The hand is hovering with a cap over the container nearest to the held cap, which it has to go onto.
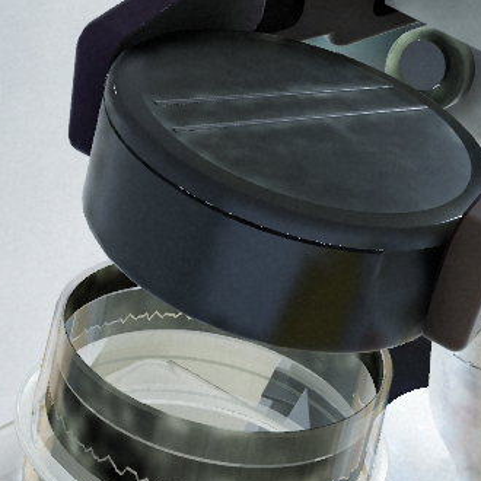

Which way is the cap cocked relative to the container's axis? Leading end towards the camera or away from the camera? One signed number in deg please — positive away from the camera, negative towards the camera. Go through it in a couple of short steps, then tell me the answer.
If it were straight, the cap would be seen about 63° from end-on
It's seen about 61° from end-on
Its rear end leans 63 - 61 = 2° towards the camera, so its leading end points away from the camera
So: 2
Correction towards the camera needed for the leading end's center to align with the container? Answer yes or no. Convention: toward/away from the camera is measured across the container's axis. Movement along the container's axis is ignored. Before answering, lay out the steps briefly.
Leading end at (270, 238), container at (227, 335)
Gap along the axis ≈ 11.3 mm
Pushed straight on, it lands at (255, 305)
Its miss has a component of 35.4 px away from the camera
Scale that way ≈ 3.46 px/mm
Offset = 35.4 / 3.46 = 10.2 mm
So: yes
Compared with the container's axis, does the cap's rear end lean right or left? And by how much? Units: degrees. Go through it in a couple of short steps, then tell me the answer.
Leading end at (270, 238)
10 mm back along its center line: (289, 178)
If it were straight, that would be at (285, 175)
The difference has a component of 4.7 px right
At about 7.18 px/mm, that's 4.7 / 7.18 = 0.7 mm
Its rear end leans asin(0.7 / 10) = 4° that way, so its leading end points left
So: right, 4°
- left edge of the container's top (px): (56, 295)
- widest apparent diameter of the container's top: 347 px
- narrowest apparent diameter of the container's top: 177 px
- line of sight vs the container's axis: 59°
